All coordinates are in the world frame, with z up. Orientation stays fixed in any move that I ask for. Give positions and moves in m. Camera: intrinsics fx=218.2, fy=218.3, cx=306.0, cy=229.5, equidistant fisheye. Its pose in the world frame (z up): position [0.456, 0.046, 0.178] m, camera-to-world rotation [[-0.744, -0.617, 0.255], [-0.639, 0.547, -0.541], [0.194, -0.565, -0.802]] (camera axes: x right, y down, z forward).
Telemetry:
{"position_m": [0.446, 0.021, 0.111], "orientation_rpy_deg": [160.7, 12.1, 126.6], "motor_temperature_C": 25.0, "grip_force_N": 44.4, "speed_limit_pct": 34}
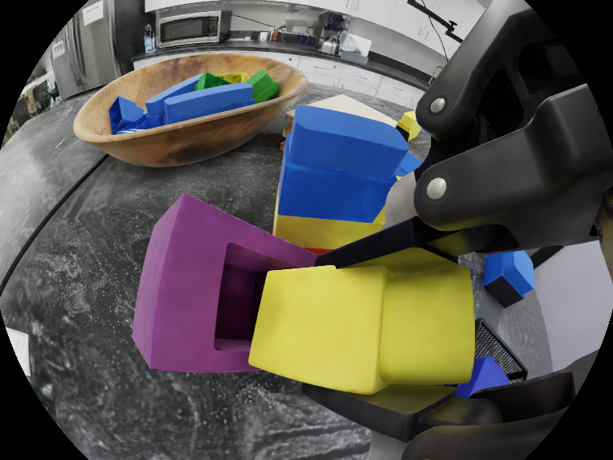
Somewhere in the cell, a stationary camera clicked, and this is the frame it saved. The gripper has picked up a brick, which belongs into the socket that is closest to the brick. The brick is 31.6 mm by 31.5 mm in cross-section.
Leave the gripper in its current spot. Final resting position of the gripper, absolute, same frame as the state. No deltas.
[0.446, 0.021, 0.111]
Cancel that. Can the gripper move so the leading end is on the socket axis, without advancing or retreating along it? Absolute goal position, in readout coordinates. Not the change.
[0.455, 0.021, 0.118]
